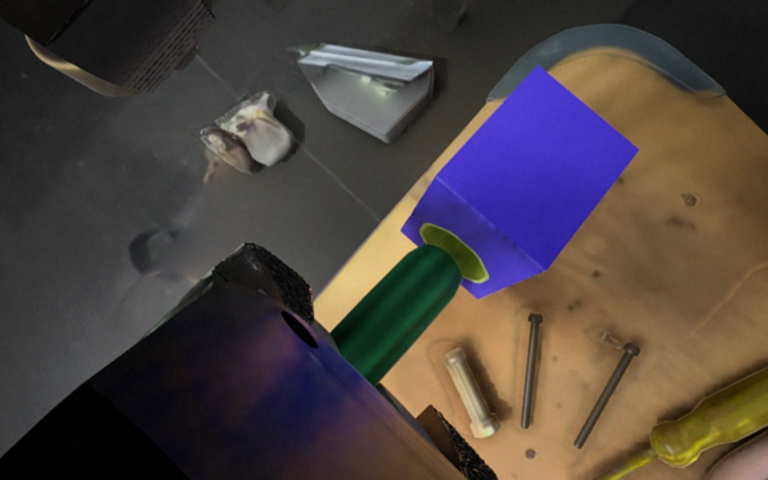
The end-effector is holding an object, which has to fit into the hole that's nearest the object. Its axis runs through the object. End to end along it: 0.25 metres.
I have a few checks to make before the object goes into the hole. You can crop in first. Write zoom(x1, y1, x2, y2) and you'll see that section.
zoom(350, 170, 540, 360)
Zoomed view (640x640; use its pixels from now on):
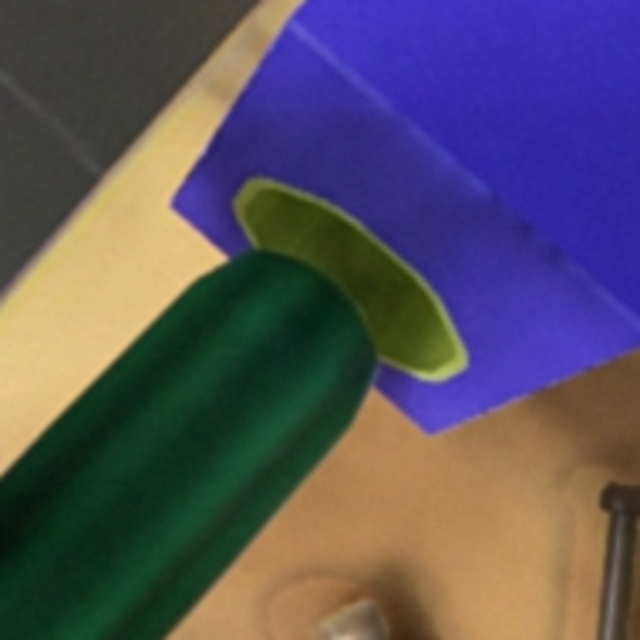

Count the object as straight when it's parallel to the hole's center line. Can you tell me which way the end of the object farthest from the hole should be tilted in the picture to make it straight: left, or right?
Right

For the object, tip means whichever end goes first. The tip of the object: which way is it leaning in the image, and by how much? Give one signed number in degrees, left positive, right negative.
-2°

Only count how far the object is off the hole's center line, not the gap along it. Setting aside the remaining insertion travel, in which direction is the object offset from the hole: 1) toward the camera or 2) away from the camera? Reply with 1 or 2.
2

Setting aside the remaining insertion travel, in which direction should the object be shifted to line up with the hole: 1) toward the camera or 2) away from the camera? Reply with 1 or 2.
1

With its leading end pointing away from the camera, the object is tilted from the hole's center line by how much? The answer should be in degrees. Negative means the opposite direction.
-6

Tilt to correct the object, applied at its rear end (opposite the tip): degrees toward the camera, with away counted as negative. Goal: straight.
6°
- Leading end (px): (329, 290)
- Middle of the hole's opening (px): (346, 282)
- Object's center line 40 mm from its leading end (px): (68, 570)
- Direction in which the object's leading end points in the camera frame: [0.69, -0.70, 0.18]
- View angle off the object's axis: 76°
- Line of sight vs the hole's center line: 70°
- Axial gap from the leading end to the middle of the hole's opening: 1.3 mm
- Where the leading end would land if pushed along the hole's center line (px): (337, 281)
